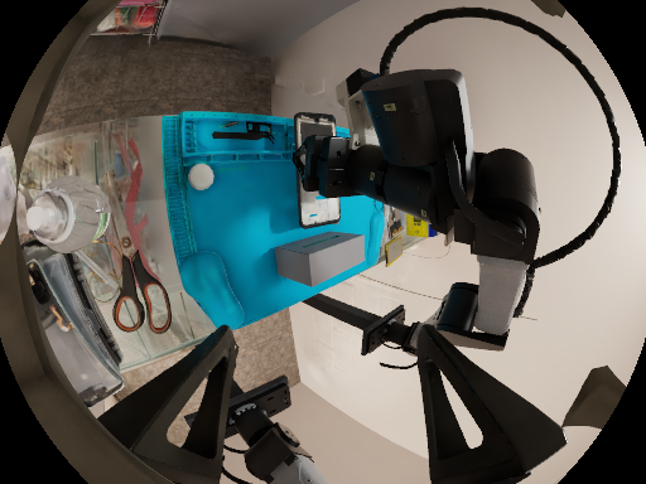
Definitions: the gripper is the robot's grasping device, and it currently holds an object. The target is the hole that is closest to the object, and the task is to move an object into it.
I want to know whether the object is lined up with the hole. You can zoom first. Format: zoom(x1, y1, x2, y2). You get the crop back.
zoom(220, 100, 410, 290)
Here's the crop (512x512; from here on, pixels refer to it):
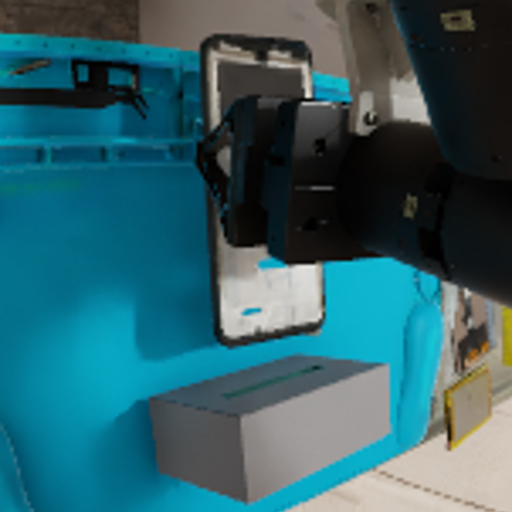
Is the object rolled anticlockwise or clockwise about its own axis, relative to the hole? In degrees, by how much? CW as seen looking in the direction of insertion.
clockwise, 10°
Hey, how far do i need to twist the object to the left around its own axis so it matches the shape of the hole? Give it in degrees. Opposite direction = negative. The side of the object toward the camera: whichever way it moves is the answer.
-10
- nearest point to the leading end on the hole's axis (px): (273, 336)
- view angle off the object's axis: 80°
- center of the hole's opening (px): (276, 380)
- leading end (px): (273, 339)
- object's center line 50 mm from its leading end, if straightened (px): (266, 248)
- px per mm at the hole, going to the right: 1.7
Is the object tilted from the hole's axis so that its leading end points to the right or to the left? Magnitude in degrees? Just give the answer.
0°
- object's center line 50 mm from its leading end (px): (267, 248)
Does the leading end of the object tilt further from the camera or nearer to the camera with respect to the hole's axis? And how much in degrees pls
further, 1°
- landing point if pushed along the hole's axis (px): (276, 383)
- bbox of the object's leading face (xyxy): [220, 329, 321, 349]
